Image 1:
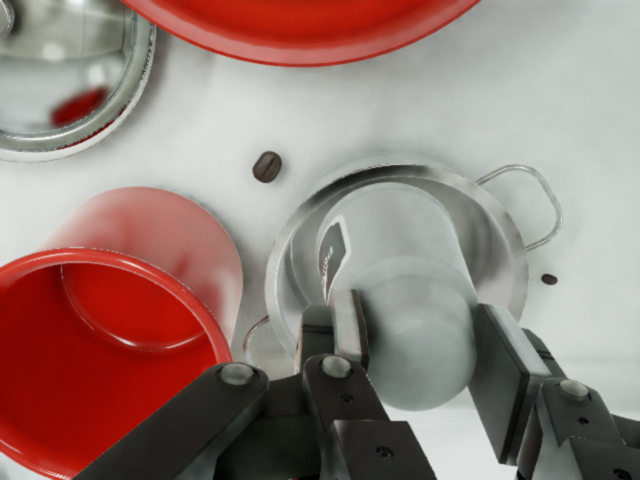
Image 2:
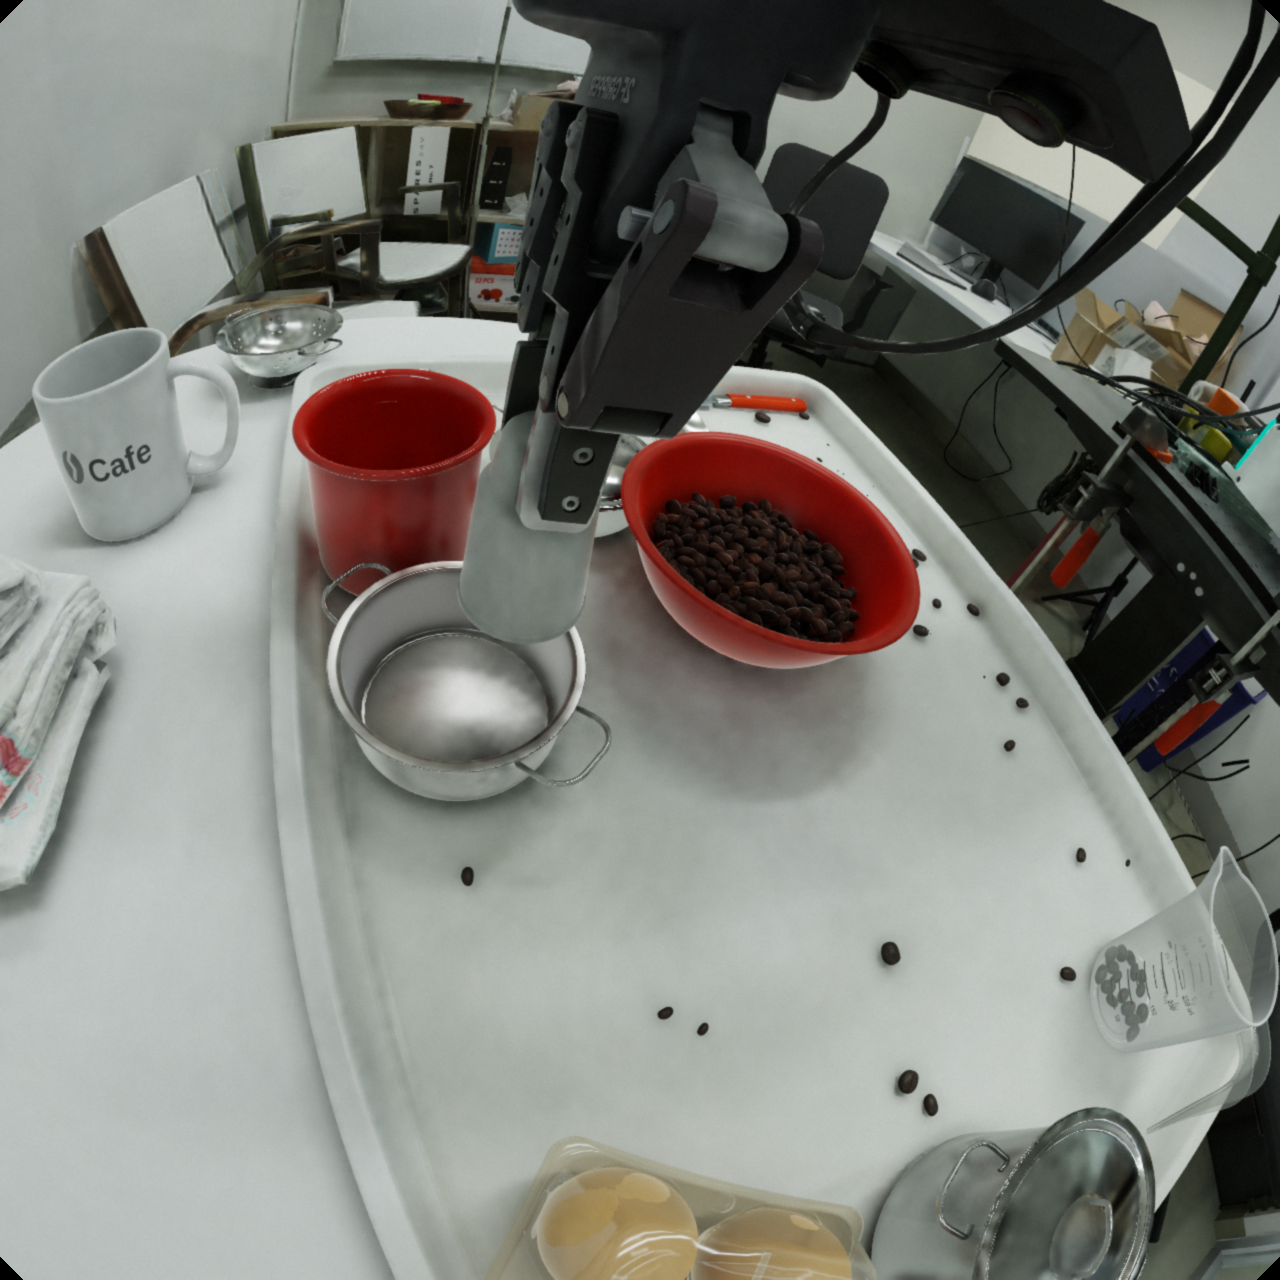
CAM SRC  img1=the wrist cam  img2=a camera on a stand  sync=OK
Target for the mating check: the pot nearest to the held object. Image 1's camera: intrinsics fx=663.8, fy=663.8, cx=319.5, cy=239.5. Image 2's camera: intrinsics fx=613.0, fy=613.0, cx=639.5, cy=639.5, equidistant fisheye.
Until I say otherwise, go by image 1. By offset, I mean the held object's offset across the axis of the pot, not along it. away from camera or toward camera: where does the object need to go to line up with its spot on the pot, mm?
away from camera, 26 mm

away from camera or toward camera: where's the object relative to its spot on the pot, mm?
toward camera, 26 mm

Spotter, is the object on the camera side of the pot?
Yes
